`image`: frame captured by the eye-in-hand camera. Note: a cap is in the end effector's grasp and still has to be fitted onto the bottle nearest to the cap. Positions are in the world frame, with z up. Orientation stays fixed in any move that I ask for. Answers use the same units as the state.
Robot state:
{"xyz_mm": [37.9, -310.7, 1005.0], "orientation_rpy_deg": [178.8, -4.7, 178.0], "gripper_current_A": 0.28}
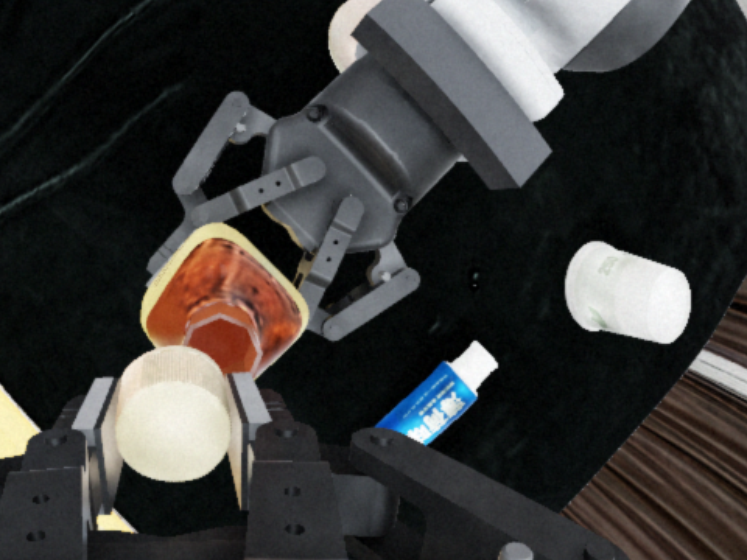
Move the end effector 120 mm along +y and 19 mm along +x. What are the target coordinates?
[56.9, -190.7, 1005.0]
